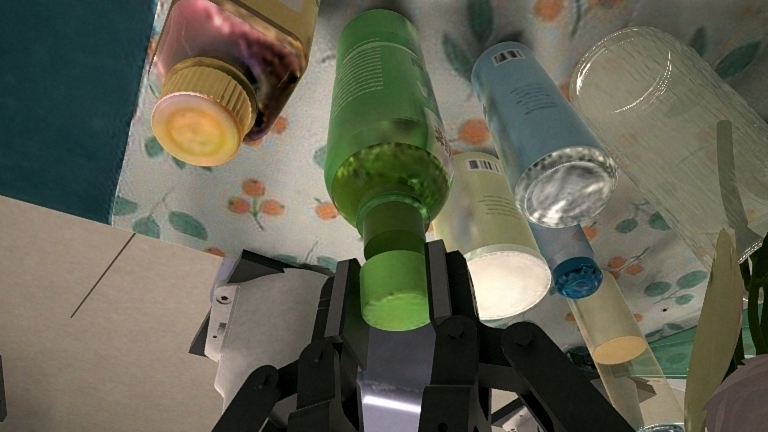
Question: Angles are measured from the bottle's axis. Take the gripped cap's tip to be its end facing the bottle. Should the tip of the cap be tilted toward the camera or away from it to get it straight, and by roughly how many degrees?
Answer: Away from the camera, 6.2°
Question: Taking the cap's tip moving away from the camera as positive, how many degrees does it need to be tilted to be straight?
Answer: 6.2°
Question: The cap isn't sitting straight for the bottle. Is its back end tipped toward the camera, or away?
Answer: Away
